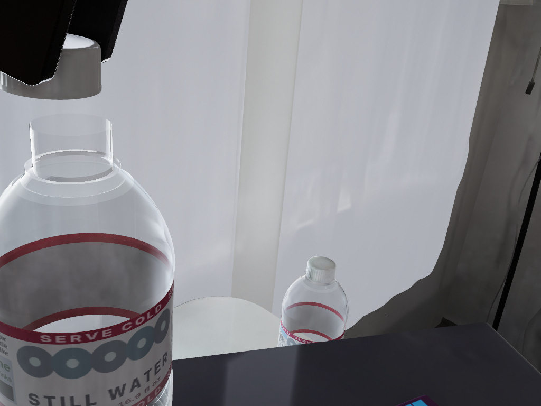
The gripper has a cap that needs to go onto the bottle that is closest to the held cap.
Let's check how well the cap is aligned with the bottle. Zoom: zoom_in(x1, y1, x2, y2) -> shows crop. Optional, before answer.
zoom_in(0, 30, 220, 250)
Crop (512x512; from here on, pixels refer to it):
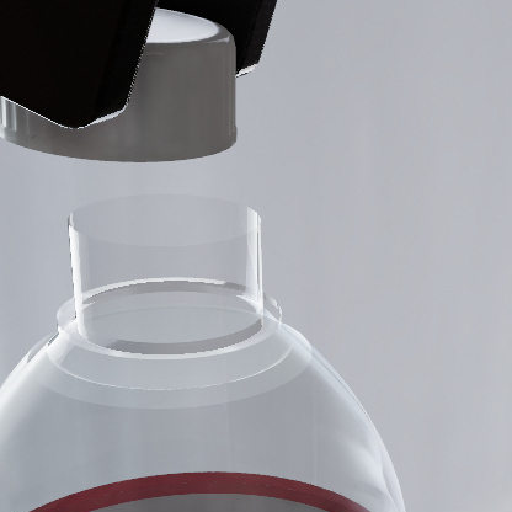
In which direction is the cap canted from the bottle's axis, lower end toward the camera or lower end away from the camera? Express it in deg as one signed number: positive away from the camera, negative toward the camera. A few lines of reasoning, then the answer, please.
Lower end at x=118, y=130
10 mm back along its center line: x=116, y=46
If it were straight, that would be at x=113, y=46
The difference has a component of 0.4 px toward the camera
At about 1.53 px/mm, that's 0.4 / 1.53 = 0.3 mm
Its upper end leans asin(0.3 / 10) = 2° that way, so its lower end points away from the camera
Answer: 2
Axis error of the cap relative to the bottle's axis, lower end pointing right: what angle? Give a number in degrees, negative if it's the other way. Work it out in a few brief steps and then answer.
Lower end at x=118, y=130
10 mm back along its center line: x=116, y=46
If it were straight, that would be at x=113, y=46
The difference has a component of 3.2 px right
At about 9.1 px/mm, that's 3.2 / 9.1 = 0.4 mm
Its upper end leans asin(0.4 / 10) = 2° that way, so its lower end points left
Answer: -2
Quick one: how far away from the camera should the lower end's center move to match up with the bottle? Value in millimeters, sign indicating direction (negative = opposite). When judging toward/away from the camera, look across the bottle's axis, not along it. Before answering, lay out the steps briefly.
Lower end at x=118, y=130, bottle at x=171, y=309
Gap along the axis ≈ 25.8 mm
Pushed straight on, it lands at x=131, y=327
Its miss has a component of 17.2 px toward the camera
Scale that way ≈ 2.72 px/mm
Offset = 17.2 / 2.72 = 6.3 mm
Answer: 6.3
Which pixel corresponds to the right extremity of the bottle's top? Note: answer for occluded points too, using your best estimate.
x=281, y=306
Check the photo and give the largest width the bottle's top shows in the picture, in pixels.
225
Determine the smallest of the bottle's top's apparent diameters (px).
76
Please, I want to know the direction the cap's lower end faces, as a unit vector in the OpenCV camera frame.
[-0.14, 0.90, 0.42]
